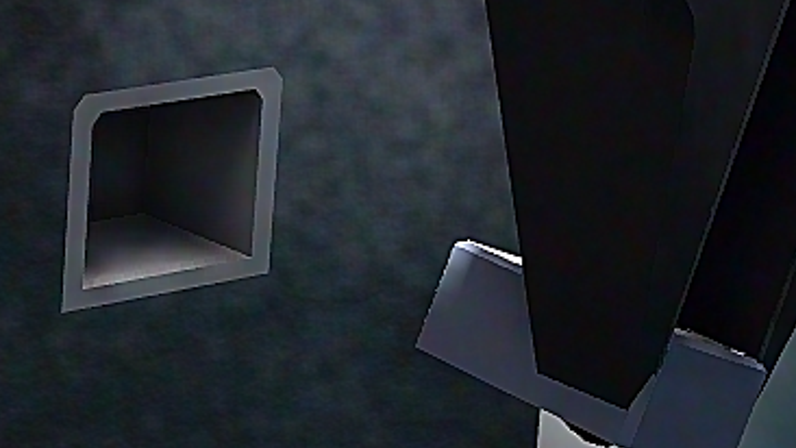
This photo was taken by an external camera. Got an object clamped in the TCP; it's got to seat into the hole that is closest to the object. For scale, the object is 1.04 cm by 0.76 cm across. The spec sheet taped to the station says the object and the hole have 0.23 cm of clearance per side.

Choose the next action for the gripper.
Tilt the object's rear end 3° toward the top of the picture and 2° away from the viewer, pivoting on its leading end. Turn it 21° anticlockwise, as seen from its rear end. Move the object 11.0 mm toward the viewer. Then push it straight in.

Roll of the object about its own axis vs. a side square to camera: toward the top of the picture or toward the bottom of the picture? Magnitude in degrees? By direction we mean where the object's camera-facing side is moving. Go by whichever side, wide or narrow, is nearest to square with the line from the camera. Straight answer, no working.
5° down
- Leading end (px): (484, 306)
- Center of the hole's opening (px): (174, 187)
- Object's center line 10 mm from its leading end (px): (590, 356)
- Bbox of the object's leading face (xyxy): [409, 234, 557, 376]
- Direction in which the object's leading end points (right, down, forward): [-0.52, -0.24, 0.82]
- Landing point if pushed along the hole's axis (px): (282, 226)
